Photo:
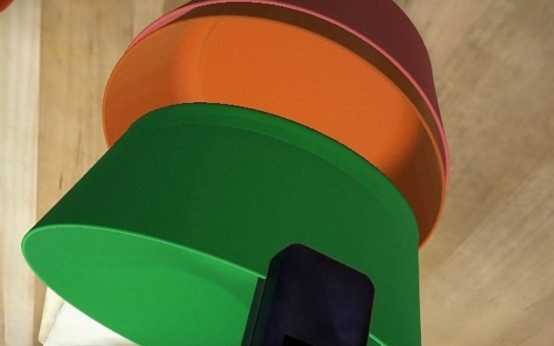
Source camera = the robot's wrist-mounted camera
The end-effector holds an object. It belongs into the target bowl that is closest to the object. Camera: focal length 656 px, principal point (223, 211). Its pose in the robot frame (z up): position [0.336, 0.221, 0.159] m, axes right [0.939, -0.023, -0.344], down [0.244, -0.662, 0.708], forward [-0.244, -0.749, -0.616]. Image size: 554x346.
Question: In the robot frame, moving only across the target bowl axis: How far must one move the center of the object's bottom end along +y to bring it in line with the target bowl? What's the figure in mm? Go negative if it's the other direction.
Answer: -4
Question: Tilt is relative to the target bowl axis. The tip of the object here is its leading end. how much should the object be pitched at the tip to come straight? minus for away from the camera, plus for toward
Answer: -14°
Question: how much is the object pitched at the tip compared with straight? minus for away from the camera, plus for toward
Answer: +14°
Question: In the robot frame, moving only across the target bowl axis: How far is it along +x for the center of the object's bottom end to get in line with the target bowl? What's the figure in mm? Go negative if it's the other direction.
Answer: -6
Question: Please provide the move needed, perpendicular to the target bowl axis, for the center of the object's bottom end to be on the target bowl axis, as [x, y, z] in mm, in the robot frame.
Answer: [-6.2, -4.4, 0.0]
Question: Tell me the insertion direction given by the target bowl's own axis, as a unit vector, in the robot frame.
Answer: [0.00, 0.00, -1.00]
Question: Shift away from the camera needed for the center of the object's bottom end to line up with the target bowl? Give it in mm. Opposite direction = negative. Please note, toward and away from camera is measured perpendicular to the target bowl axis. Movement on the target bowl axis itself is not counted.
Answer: +6
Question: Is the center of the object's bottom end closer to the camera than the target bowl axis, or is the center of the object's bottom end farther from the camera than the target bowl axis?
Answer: Closer
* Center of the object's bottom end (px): (266, 197)
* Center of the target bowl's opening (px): (262, 172)
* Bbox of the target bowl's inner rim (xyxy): [106, 18, 440, 282]
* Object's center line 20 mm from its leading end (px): (245, 251)
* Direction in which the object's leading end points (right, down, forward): [0.36, -0.84, 0.41]
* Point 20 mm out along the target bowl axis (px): (242, 214)
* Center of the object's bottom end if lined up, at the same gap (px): (248, 202)
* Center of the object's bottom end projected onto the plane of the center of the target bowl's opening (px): (279, 167)
